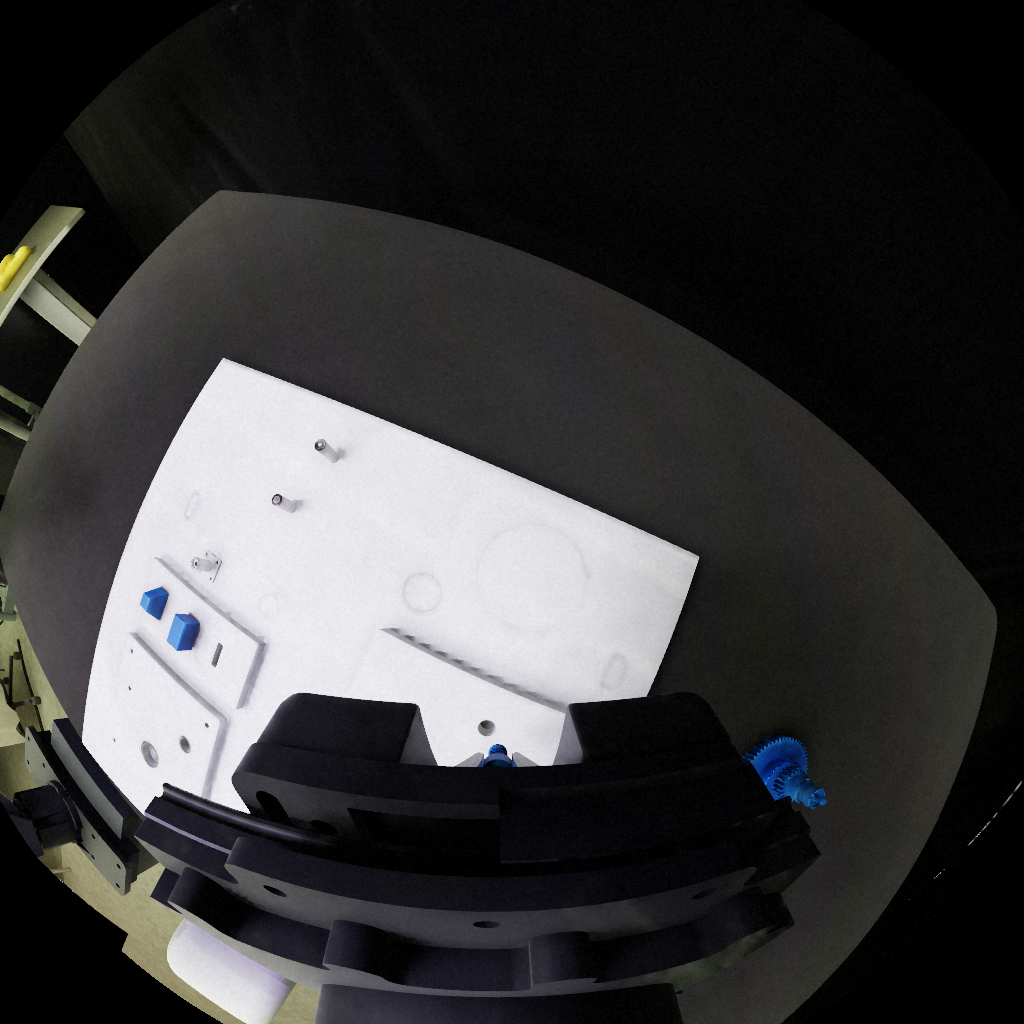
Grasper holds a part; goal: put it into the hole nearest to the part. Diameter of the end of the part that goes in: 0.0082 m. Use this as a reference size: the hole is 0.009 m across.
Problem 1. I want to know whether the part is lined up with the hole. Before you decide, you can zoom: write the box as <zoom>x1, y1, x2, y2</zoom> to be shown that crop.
<zoom>460, 700, 560, 800</zoom>
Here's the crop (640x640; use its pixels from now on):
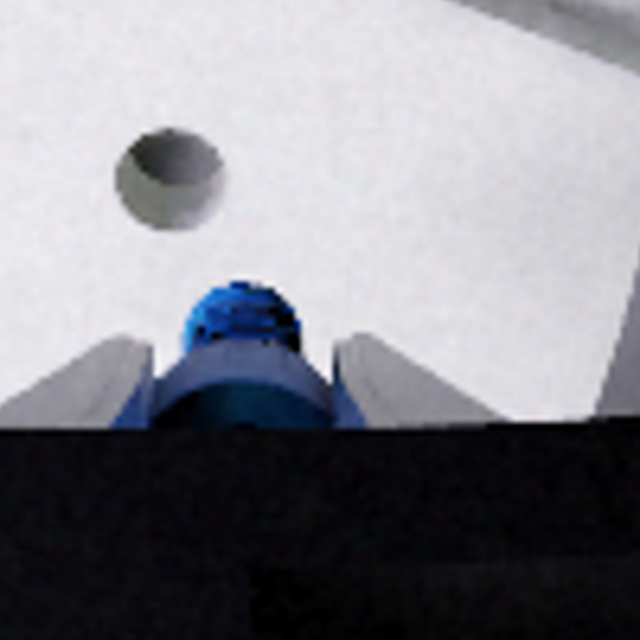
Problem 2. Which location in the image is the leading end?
[242, 333]
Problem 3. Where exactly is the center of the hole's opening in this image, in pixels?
[172, 181]
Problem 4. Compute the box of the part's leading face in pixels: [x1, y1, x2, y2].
[182, 278, 303, 387]
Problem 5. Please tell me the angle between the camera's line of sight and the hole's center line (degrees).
17°
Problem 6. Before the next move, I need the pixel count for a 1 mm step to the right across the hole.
12.3
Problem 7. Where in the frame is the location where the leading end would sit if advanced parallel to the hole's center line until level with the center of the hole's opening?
[250, 186]
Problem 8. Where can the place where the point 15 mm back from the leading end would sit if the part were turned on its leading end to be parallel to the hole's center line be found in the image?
[238, 411]
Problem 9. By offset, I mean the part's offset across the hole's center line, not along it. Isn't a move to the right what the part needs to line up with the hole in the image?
No
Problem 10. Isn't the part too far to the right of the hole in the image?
Yes
